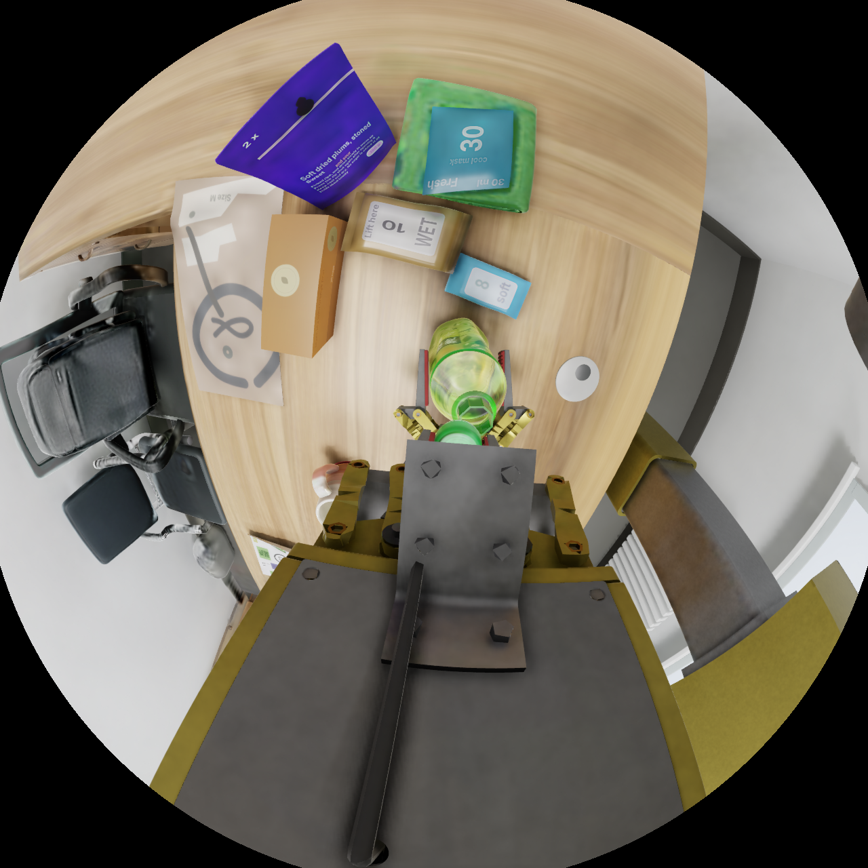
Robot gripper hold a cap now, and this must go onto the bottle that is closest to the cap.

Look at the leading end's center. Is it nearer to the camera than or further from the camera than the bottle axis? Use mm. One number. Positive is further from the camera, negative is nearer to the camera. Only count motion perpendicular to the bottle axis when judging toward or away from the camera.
4
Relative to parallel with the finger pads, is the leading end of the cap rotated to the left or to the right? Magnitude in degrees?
Hard to tell from this view: probably between 5 degrees left and 26 degrees right. I'd look again from closer, or from another side.
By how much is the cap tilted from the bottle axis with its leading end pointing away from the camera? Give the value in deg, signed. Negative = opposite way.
10
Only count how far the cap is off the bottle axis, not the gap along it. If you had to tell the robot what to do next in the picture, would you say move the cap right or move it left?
I'd say move it right.
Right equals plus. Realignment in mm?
14 mm
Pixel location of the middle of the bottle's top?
(476, 421)
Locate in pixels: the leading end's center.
(458, 440)
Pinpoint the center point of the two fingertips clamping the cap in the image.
(457, 451)
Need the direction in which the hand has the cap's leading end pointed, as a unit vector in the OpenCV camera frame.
[0.09, -0.38, 0.92]
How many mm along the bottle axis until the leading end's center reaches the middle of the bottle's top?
13 mm
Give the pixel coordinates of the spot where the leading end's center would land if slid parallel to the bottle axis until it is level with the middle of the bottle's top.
(457, 429)
